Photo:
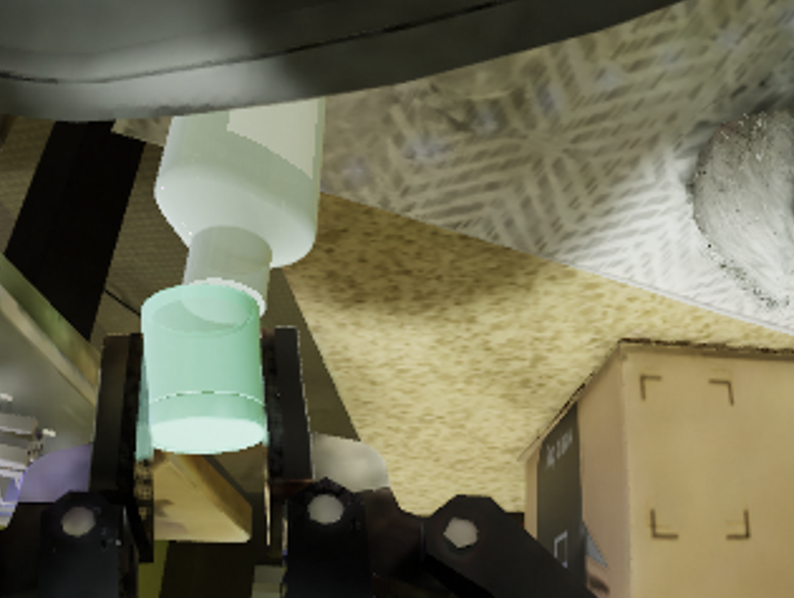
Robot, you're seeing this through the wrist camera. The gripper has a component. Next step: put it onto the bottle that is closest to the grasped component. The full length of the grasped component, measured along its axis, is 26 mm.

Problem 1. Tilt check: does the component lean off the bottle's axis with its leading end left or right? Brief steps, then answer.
Leading end at [200, 309]
20 mm back along its center line: [203, 408]
If it were straight, that would be at [183, 404]
The difference has a component of 20.6 px right
At about 5.57 px/mm, that's 20.6 / 5.57 = 3.7 mm
Its tail end leans asin(3.7 / 20) = 11° that way, so its leading end points left
So: Left

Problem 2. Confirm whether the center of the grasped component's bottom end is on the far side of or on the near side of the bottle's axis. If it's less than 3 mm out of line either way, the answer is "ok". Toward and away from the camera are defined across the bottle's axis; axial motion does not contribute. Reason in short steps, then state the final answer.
Leading end at [200, 309], bottle at [222, 302]
Gap along the axis ≈ 7.5 mm
Pushed straight on, it lands at [206, 277]
Its miss has a component of 21.7 px to the near side
Scale that way ≈ 2.62 px/mm
Offset = 21.7 / 2.62 = 8.3 mm
So: Near side

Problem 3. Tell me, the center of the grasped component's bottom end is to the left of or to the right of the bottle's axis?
Left

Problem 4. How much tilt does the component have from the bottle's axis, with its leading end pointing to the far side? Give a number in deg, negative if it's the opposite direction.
-4

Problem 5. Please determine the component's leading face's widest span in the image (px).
117 px

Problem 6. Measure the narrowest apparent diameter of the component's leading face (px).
50 px

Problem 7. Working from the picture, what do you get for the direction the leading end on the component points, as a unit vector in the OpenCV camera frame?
[-0.05, -0.83, 0.55]

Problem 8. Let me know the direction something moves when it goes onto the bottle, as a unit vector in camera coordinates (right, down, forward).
[0.13, -0.77, 0.63]
